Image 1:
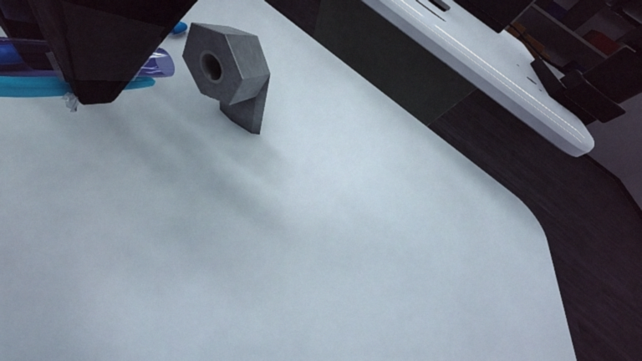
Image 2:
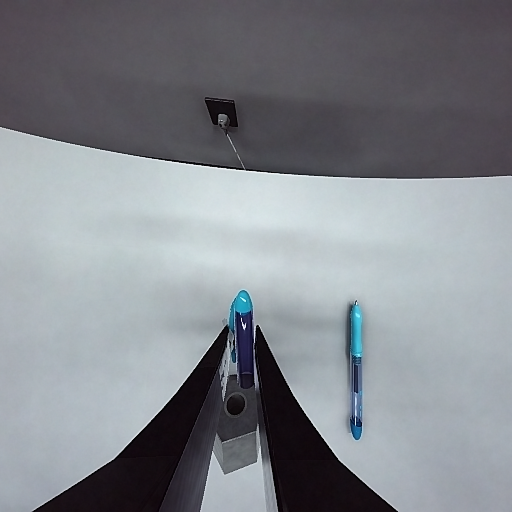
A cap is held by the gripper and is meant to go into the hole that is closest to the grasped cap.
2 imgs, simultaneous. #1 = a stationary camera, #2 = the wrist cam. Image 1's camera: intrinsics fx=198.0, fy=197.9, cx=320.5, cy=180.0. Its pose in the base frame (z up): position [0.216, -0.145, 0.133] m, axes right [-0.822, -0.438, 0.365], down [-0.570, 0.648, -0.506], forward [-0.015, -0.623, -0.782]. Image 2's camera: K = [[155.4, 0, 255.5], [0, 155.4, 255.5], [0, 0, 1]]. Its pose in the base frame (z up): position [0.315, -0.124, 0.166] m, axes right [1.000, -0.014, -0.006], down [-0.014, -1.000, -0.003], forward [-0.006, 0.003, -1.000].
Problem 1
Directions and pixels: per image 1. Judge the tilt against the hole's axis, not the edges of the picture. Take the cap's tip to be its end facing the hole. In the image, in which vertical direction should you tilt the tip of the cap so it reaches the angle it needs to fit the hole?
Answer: Up

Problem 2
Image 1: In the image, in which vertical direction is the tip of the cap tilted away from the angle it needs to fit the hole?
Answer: Down

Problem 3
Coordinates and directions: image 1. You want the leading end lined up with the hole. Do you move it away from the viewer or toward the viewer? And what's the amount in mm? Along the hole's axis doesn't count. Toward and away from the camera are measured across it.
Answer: toward, 7.0 mm

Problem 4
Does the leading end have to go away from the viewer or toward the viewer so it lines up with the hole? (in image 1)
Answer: toward

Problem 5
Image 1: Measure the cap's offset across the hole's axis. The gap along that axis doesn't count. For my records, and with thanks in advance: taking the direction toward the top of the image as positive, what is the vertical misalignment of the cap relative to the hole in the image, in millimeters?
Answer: +3.6 mm

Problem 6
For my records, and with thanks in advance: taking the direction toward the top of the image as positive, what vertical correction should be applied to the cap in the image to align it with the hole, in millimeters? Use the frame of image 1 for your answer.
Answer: -3.6 mm

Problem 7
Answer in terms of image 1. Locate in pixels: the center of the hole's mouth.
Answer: [211, 67]

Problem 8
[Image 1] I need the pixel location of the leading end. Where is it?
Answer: [164, 62]

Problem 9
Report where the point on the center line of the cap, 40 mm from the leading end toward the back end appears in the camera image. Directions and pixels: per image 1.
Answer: [38, 61]

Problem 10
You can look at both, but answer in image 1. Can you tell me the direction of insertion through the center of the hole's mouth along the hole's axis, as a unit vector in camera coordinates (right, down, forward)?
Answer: [0.35, -0.53, 0.77]

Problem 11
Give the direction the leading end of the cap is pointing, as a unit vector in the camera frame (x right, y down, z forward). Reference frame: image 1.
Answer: [0.32, -0.47, 0.82]

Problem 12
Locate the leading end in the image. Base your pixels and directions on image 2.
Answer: [246, 379]

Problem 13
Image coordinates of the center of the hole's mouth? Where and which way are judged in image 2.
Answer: [235, 404]

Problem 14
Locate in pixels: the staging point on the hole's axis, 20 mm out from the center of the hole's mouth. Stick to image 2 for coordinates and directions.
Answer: [234, 380]

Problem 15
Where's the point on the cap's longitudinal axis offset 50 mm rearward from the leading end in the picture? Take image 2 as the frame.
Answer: [244, 316]

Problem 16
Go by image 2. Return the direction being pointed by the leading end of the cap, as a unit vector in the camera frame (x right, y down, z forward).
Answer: [0.01, 0.96, 0.28]

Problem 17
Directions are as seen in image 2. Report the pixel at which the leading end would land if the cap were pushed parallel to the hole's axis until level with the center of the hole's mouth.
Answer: [247, 402]

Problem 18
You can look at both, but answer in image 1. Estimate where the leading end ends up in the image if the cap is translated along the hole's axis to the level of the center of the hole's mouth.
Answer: [199, 60]
